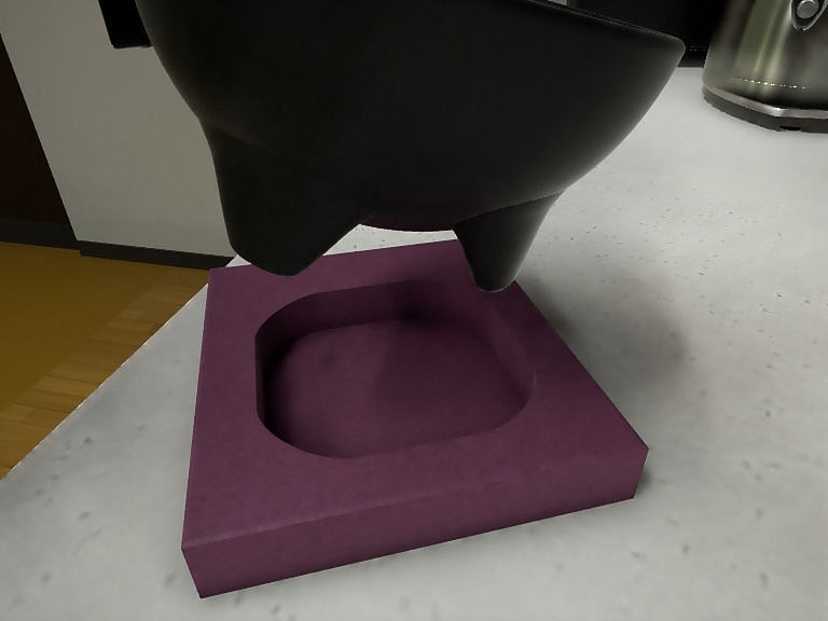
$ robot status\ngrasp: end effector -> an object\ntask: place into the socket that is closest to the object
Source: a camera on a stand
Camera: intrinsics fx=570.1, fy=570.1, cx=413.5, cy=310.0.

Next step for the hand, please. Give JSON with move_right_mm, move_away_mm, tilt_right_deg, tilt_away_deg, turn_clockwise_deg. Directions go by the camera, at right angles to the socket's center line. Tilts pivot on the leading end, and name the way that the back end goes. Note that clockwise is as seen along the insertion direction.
{"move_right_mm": 4.6, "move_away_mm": -3.2, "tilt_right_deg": -14, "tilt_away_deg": 0, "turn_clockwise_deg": 0}
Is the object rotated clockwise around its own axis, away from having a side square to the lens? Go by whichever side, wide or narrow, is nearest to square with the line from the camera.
no
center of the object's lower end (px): (366, 219)
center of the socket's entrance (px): (389, 350)
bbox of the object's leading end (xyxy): [227, 156, 533, 298]
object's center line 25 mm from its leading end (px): (384, 132)
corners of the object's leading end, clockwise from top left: (232, 156), (449, 186), (533, 298), (227, 275)
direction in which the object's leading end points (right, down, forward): [-0.23, 0.83, 0.51]
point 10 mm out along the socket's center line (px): (387, 325)
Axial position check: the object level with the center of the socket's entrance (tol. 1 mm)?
no
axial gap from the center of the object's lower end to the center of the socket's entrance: 44.2 mm
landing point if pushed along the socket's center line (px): (374, 345)
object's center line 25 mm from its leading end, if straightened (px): (361, 130)
